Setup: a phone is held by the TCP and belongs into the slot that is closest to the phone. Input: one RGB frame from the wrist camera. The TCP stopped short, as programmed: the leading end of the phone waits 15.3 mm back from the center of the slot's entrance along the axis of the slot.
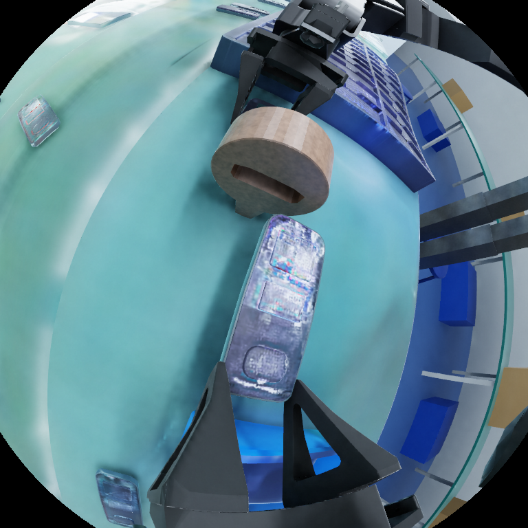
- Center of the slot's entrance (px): (267, 184)
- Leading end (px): (298, 225)
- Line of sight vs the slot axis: 55°
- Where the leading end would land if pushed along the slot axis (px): (302, 207)
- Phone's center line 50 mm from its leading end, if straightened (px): (281, 294)
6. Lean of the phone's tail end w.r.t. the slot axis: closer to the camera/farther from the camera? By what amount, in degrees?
Closer, 7°
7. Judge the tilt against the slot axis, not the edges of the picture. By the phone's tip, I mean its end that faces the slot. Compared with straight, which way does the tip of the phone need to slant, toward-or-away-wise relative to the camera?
Toward the camera
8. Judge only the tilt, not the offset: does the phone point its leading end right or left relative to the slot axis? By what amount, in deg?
Right, 1°
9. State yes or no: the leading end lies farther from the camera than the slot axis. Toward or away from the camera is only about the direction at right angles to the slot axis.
Yes
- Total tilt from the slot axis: 7°
